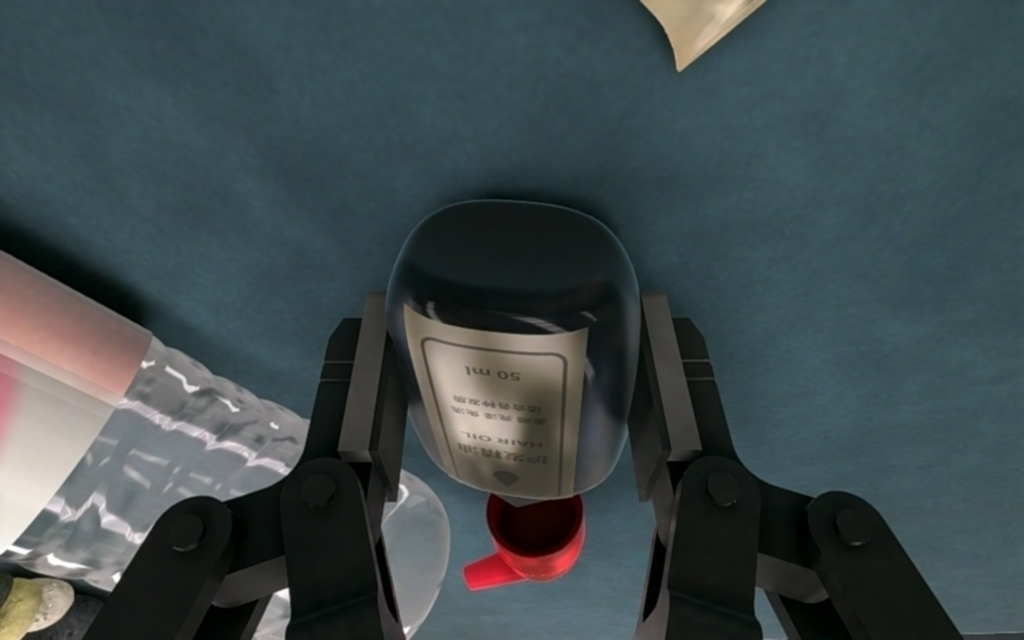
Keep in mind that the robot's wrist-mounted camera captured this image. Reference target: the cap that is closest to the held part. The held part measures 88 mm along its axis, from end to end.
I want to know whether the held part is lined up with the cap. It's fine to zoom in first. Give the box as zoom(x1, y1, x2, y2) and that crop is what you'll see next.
zoom(310, 200, 710, 600)
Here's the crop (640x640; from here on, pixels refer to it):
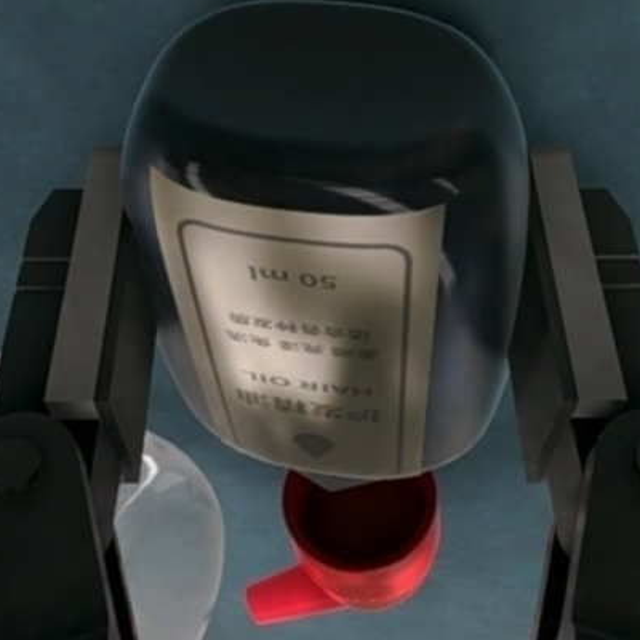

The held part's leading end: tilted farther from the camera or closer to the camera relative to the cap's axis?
Farther

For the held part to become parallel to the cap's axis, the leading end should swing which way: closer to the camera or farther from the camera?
Closer

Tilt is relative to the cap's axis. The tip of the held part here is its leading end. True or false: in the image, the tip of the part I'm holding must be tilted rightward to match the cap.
True

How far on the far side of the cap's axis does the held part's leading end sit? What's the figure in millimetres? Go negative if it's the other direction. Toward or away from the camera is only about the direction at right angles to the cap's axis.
1.6
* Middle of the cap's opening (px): [358, 493]
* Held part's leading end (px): [342, 421]
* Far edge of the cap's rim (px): [345, 432]
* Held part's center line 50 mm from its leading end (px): [331, 271]
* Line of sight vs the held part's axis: 23.9 degrees
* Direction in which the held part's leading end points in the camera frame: [0.05, 0.60, 0.80]

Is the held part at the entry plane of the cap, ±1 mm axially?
No
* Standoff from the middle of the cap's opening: 27.5 mm
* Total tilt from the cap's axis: 6.0 degrees
